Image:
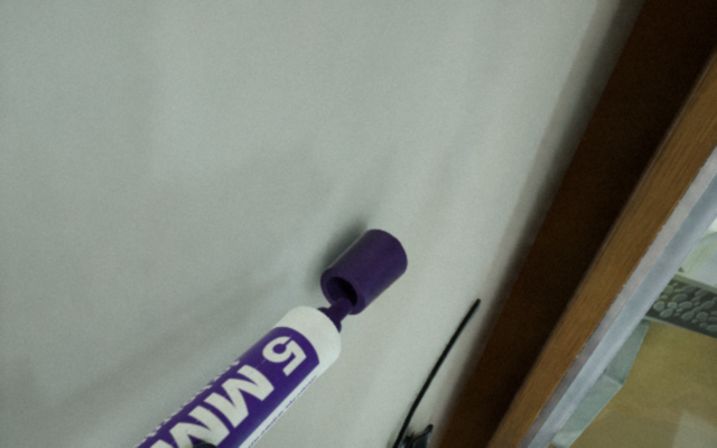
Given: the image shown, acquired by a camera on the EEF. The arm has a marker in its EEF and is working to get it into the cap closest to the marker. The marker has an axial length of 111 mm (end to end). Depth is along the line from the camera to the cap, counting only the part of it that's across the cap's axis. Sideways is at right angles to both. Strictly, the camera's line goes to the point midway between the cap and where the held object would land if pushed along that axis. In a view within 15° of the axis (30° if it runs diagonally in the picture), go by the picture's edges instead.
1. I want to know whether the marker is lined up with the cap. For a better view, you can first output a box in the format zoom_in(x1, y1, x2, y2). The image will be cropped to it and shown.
zoom_in(280, 250, 450, 420)
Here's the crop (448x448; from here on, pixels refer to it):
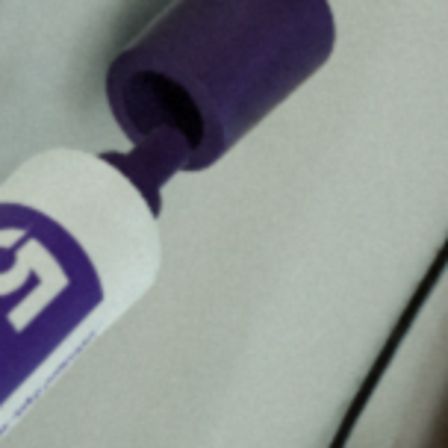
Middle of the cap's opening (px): [162, 112]
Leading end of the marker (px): [179, 137]
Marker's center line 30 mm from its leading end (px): [23, 285]
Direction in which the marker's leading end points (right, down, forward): [0.46, -0.35, 0.82]
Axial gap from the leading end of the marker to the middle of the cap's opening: 7.9 mm
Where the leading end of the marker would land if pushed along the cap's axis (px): [219, 98]
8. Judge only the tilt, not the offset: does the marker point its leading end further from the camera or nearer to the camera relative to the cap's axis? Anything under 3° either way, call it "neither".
Further
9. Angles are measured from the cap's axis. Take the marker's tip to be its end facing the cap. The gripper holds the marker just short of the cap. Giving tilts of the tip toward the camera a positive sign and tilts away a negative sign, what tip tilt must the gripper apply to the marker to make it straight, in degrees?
+10°
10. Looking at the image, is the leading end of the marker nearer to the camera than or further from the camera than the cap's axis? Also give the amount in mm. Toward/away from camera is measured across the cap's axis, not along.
Nearer, 8.9 mm
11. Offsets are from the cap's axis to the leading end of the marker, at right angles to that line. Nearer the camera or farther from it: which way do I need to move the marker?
Farther from it.
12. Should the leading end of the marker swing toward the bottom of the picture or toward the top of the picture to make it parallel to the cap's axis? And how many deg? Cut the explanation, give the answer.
0°
